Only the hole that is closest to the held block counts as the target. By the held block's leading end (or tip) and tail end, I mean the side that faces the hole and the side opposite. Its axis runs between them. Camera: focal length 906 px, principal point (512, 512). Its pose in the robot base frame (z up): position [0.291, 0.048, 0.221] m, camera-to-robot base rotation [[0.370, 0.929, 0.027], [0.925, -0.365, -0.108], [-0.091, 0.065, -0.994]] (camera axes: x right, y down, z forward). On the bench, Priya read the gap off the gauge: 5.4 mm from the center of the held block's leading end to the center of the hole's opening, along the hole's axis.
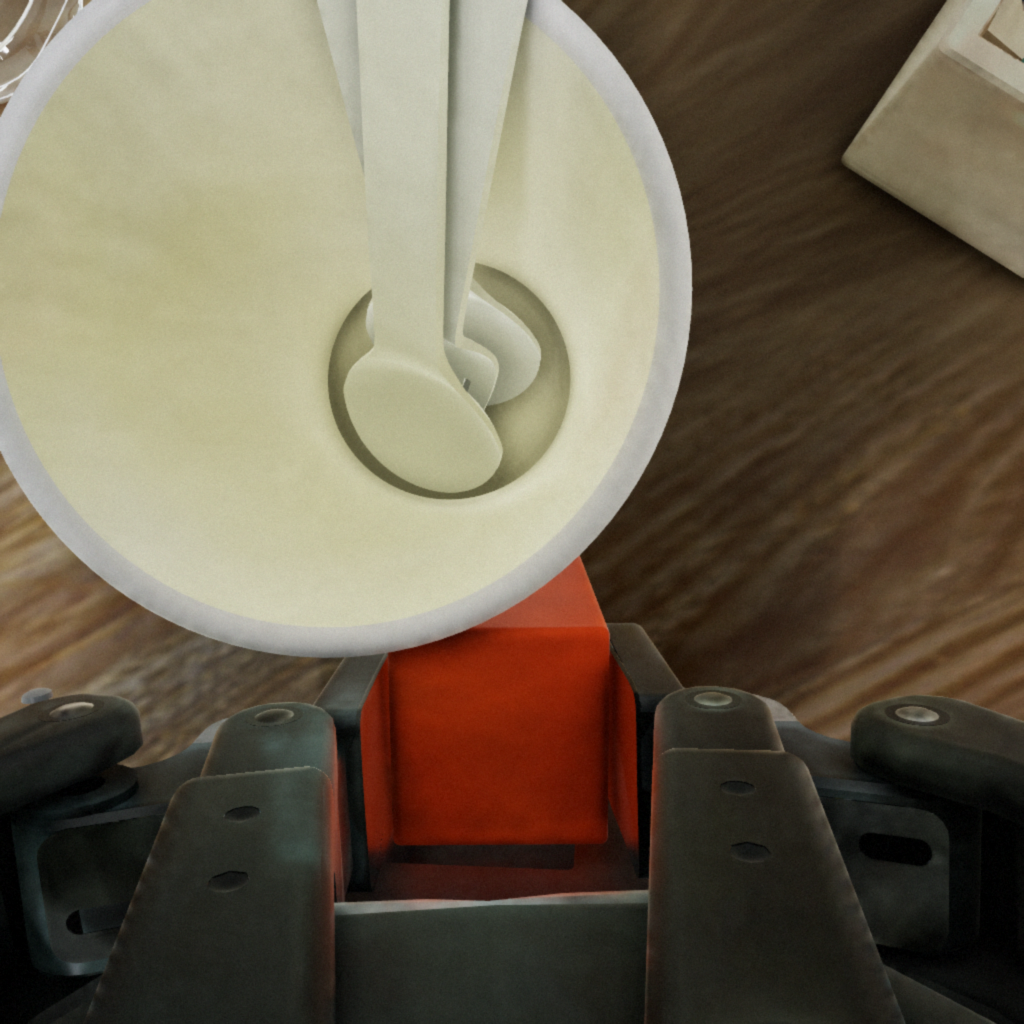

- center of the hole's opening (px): (487, 783)
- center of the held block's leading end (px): (502, 755)
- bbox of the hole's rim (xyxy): [349, 726, 581, 870]
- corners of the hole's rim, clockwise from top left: (430, 726), (581, 730), (573, 870), (349, 861)
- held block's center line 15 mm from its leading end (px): (501, 667)
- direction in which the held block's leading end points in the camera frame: [0.01, 0.99, 0.15]
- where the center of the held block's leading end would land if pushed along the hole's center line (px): (502, 787)
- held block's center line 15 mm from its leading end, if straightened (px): (502, 665)
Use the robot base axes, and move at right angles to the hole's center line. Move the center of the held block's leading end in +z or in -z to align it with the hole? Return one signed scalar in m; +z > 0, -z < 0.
-0.0019
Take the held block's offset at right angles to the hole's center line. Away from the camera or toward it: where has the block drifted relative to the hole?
Toward it
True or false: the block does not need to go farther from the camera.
False
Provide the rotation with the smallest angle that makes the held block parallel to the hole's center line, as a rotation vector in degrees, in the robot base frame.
[-2, -4, 0]
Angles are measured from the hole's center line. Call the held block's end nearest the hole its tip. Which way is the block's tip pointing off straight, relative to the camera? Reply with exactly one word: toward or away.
away
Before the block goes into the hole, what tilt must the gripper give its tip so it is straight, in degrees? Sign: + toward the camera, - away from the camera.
+5°
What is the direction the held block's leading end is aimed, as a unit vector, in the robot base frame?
[0.93, -0.37, -0.08]
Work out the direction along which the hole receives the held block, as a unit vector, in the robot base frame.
[0.93, -0.37, 0.00]
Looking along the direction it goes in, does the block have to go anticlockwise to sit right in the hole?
No
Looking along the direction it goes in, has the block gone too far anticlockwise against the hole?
Yes
